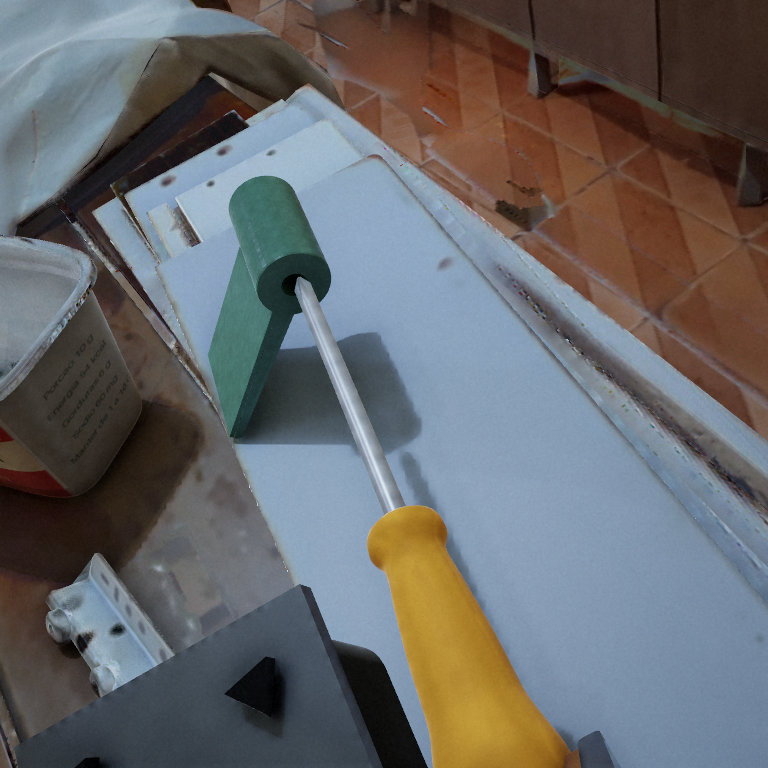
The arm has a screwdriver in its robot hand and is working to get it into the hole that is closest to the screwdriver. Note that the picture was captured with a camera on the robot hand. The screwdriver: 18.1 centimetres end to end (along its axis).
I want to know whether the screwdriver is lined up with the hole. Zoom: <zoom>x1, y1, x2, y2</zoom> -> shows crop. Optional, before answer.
<zoom>210, 210, 350, 350</zoom>
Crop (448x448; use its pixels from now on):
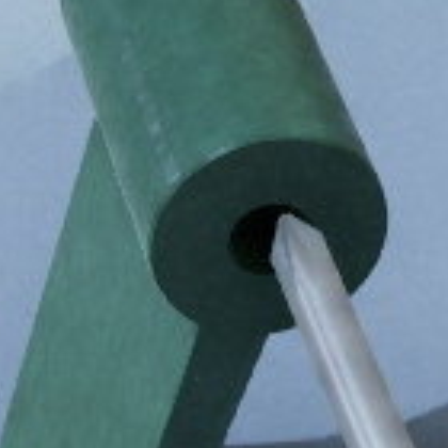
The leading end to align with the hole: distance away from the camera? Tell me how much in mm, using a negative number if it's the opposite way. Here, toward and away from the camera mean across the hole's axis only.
+4.9
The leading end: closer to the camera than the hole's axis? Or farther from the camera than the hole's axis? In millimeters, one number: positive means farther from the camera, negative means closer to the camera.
-4.9
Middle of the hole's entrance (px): [270, 239]
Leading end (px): [283, 215]
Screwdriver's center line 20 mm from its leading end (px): [342, 358]
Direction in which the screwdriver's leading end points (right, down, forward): [-0.31, -0.66, 0.68]
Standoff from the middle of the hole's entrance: 3.5 mm
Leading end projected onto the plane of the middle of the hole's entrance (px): [273, 191]
